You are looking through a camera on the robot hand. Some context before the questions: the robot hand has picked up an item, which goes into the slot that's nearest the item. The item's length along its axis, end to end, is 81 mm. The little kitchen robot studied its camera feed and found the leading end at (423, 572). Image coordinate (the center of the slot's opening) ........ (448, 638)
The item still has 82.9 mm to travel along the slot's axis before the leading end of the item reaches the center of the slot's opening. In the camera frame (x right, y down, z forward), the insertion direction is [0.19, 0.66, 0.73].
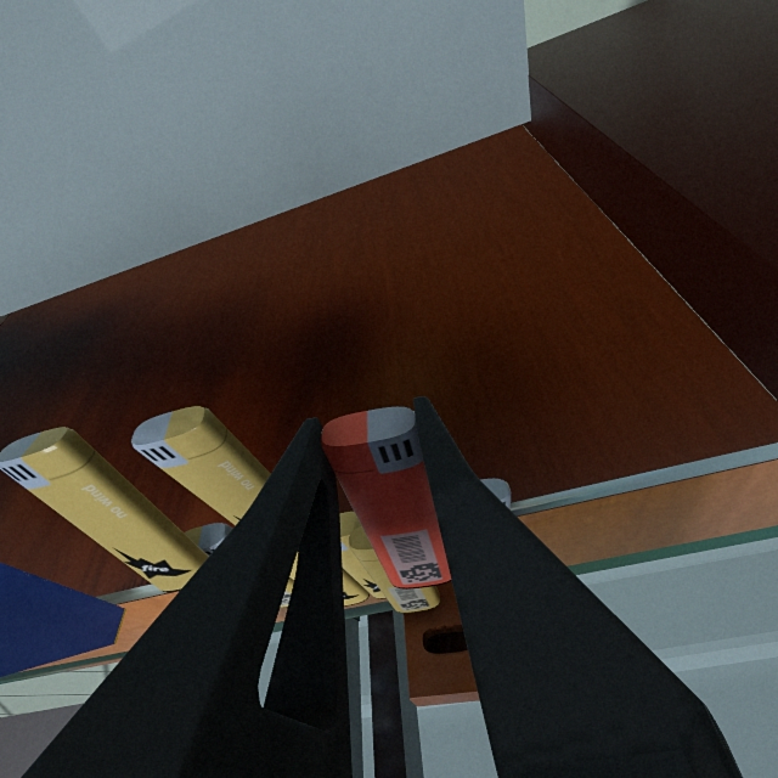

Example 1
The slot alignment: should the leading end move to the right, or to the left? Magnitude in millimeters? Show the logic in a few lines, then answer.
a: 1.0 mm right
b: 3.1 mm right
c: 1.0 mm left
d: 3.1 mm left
Leading end at (423, 572), slot at (448, 638)
Gap along the axis ≈ 82.9 mm
Pushed straight in, it lands at (445, 631)
Its miss has a component of 2.1 px to the left
Scale that way ≈ 2.01 px/mm
Offset = 2.1 / 2.01 = 1.0 mm
So: a

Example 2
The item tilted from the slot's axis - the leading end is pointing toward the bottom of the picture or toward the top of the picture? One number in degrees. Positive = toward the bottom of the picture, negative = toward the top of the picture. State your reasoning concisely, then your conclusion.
Leading end at (423, 572)
50 mm back along its center line: (394, 496)
If it were straight, that would be at (399, 509)
The difference has a component of 13.9 px toward the top of the picture
At about 3.22 px/mm, that's 13.9 / 3.22 = 4.3 mm
Its back end leans asin(4.3 / 50) = 5° that way, so its leading end points toward the bottom of the picture
So: 5

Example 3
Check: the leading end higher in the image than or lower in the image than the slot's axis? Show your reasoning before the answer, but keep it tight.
Leading end at (423, 572), slot at (448, 638)
Gap along the axis ≈ 82.9 mm
Pushed straight in, it lands at (445, 631)
Its miss has a component of 7.7 px toward the top of the picture
Scale that way ≈ 2.25 px/mm
Offset = 7.7 / 2.25 = 3.4 mm
So: Higher

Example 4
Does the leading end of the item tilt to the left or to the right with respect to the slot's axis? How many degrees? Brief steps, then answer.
Leading end at (423, 572)
50 mm back along its center line: (394, 496)
If it were straight, that would be at (399, 509)
The difference has a component of 4.6 px to the left
At about 3.48 px/mm, that's 4.6 / 3.48 = 1.3 mm
Its back end leans asin(1.3 / 50) = 1° that way, so its leading end points to the right
So: Right, 1 deg
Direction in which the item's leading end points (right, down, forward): [0.22, 0.72, 0.66]
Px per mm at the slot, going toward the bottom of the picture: 2.3
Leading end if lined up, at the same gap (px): (426, 582)
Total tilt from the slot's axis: 5 deg
